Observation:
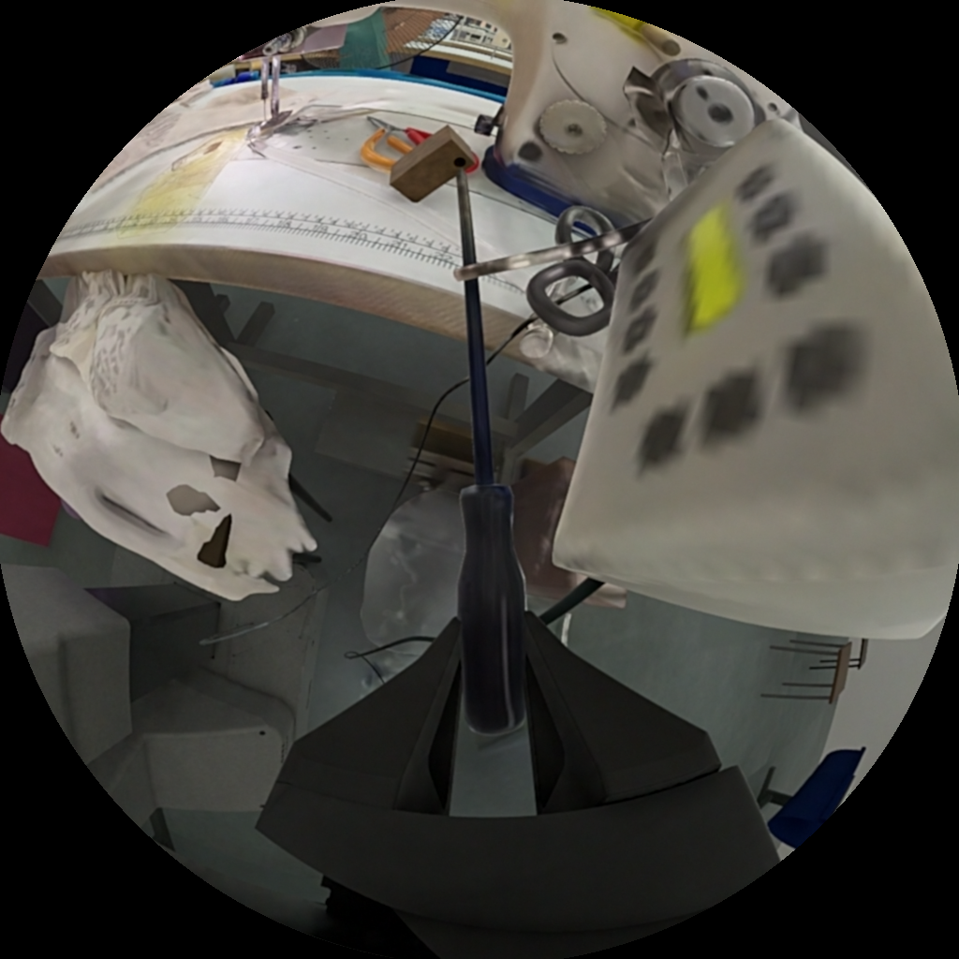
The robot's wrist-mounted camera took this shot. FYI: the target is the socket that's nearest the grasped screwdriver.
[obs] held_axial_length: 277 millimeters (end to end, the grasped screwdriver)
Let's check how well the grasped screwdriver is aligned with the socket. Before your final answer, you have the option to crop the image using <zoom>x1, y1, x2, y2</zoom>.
<zoom>410, 130, 510, 230</zoom>
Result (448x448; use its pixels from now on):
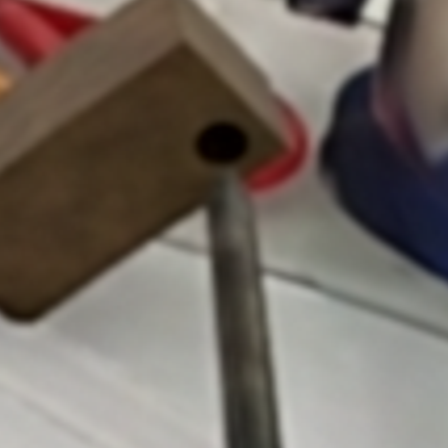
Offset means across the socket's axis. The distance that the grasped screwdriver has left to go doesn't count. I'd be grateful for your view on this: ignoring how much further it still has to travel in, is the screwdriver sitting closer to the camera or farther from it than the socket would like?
farther
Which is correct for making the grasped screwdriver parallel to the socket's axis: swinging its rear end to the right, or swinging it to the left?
right
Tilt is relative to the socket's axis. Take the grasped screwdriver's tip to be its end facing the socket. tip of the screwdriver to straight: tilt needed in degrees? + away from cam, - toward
+3°
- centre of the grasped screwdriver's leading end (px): (226, 172)
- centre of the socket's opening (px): (222, 144)
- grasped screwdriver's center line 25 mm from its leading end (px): (232, 257)
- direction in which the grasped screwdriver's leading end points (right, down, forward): [-0.06, -0.99, 0.15]
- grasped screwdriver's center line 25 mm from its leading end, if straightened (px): (245, 247)
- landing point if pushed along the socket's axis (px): (224, 164)
